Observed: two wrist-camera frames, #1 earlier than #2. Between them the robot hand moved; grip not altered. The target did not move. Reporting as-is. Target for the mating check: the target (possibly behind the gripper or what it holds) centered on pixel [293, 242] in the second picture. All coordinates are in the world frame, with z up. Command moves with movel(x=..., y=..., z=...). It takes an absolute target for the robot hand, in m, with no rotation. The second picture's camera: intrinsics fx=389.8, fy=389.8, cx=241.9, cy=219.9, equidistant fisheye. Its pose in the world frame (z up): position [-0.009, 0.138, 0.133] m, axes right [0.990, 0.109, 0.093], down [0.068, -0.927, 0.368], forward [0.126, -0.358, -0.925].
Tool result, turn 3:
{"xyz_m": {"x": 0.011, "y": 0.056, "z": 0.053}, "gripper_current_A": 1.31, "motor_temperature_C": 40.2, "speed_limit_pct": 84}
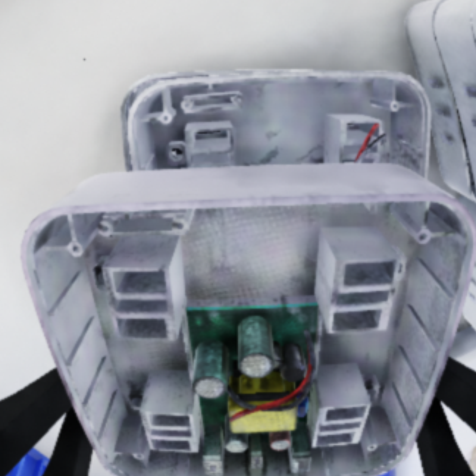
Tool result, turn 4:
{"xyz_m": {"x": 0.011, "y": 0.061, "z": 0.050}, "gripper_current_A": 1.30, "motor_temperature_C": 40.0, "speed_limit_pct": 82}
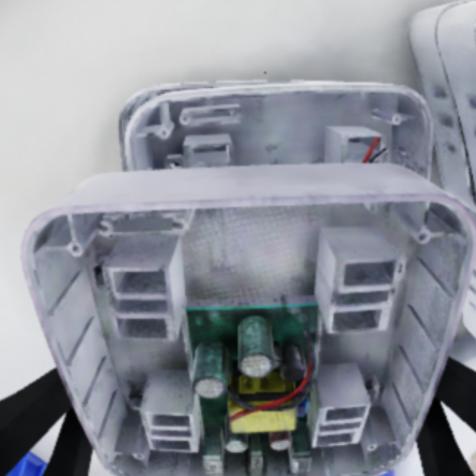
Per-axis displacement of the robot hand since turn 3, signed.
{"x": 0.000, "y": 0.005, "z": -0.003}

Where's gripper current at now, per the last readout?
1.30 A

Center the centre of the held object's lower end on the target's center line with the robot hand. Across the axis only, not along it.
movel(x=0.024, y=0.080, z=0.050)
